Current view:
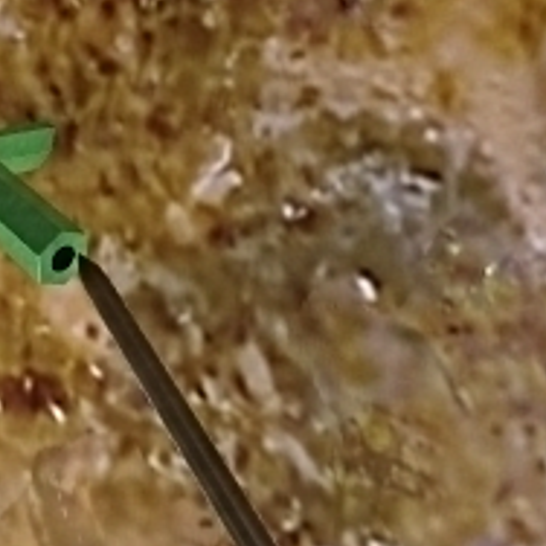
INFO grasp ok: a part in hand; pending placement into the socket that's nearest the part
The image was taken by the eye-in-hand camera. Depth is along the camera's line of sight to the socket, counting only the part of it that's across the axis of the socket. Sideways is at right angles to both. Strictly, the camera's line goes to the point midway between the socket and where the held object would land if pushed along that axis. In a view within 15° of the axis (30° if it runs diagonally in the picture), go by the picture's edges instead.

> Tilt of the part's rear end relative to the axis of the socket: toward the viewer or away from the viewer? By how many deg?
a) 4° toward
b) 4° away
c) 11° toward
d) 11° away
c
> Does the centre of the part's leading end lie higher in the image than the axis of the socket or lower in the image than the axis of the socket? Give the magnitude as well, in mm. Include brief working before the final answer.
Leading end at (79, 254), socket at (63, 258)
Gap along the axis ≈ 3.6 mm
Pushed straight in, it lands at (69, 246)
Its miss has a component of 13.2 px toward the top of the picture
Scale that way ≈ 4.72 px/mm
Offset = 13.2 / 4.72 = 2.8 mm
Answer: 2.8 mm higher
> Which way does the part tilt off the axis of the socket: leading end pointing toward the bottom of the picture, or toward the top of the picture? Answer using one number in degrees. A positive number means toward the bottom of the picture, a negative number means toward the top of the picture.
-12
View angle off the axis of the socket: 50°
